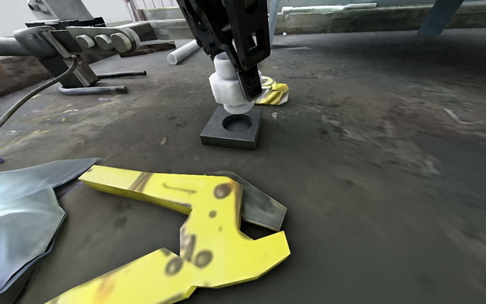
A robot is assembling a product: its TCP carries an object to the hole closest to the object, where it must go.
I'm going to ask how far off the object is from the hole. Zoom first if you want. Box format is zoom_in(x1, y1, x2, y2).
zoom_in(180, 40, 280, 140)
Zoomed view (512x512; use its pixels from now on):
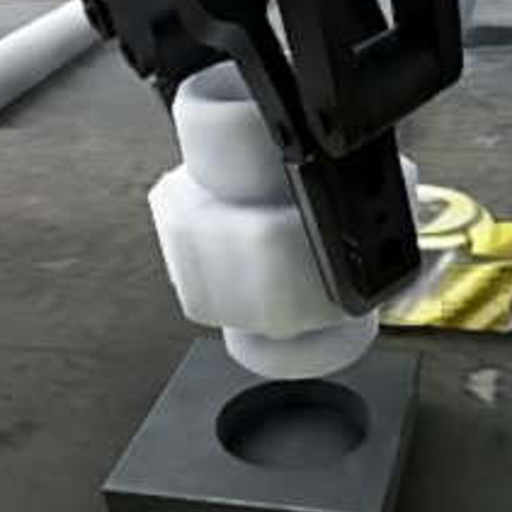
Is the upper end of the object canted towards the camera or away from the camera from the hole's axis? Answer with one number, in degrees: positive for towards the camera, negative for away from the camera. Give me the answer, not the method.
1
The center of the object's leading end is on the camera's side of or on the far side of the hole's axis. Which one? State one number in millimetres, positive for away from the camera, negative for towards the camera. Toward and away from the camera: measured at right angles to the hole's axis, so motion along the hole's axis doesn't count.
14.3
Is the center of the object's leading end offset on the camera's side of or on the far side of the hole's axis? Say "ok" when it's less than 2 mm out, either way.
Far side
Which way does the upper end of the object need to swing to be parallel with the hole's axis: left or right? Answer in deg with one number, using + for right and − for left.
4
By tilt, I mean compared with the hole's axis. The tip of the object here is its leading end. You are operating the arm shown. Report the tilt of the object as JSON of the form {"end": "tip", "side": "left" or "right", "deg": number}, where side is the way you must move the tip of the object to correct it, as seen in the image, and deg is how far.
{"end": "tip", "side": "left", "deg": 4}
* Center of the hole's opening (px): [293, 420]
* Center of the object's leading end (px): [303, 339]
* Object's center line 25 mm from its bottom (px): [290, 253]
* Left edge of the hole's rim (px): [214, 426]
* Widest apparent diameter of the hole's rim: 157 px
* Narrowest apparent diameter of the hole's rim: 91 px
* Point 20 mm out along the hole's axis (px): [288, 357]
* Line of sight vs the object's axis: 60°
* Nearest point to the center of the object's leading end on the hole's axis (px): [288, 367]
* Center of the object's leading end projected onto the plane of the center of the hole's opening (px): [306, 391]
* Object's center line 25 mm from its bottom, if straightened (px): [297, 252]
